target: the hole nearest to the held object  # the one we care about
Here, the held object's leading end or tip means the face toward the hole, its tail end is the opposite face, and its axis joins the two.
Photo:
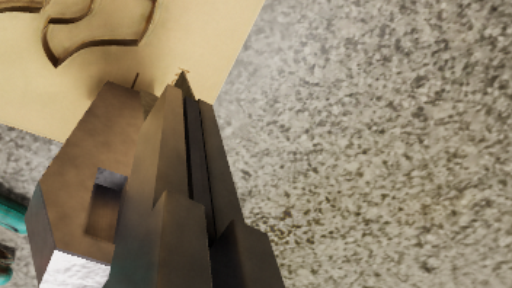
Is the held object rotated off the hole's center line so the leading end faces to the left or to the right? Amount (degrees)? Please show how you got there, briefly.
Leading end at x=156, y=116
10 mm back along its center line: x=173, y=87
If it were straight, that would be at x=169, y=88
The difference has a component of 3.3 px to the right
At about 3.61 px/mm, that's 3.3 / 3.61 = 0.9 mm
Its tail end leans asin(0.9 / 10) = 5° that way, so its leading end points to the left
Final answer: left, 5 degrees
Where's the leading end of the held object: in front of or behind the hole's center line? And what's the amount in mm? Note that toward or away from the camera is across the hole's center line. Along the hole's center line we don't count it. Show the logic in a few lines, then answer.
Leading end at x=156, y=116, hole at x=107, y=202
Gap along the axis ≈ 37.1 mm
Pushed straight in, it lands at x=114, y=207
Its miss has a component of 1.0 px toward the viewer
Scale that way ≈ 2.57 px/mm
Offset = 1.0 / 2.57 = 0.4 mm
Final answer: in front, 0.4 mm
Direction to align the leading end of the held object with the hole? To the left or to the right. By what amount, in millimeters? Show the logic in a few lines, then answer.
Leading end at x=156, y=116, hole at x=107, y=202
Gap along the axis ≈ 37.1 mm
Pushed straight in, it lands at x=114, y=207
Its miss has a component of 8.3 px to the right
Scale that way ≈ 3.19 px/mm
Offset = 8.3 / 3.19 = 2.6 mm
Final answer: left, 2.6 mm
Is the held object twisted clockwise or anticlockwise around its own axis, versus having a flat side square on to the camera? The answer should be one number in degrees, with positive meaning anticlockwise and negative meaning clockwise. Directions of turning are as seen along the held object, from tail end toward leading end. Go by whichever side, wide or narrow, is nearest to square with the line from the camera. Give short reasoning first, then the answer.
Across its leading end, its midline runs from x=142, y=109 to x=171, y=122
Square to the camera, that would run from x=142, y=107 to x=170, y=125
So it's rolled about 19° anticlockwise
Final answer: 19
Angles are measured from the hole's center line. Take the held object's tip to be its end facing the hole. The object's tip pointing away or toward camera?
toward
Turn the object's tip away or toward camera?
away
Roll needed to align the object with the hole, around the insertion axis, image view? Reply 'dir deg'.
cw 5
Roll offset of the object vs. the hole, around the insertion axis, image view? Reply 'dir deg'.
ccw 5
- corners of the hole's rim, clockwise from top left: x=98, y=166, x=128, y=176, x=117, y=245, x=81, y=234
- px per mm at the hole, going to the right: 3.2
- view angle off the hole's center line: 44 degrees
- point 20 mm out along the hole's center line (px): x=128, y=155
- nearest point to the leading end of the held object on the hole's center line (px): x=148, y=111
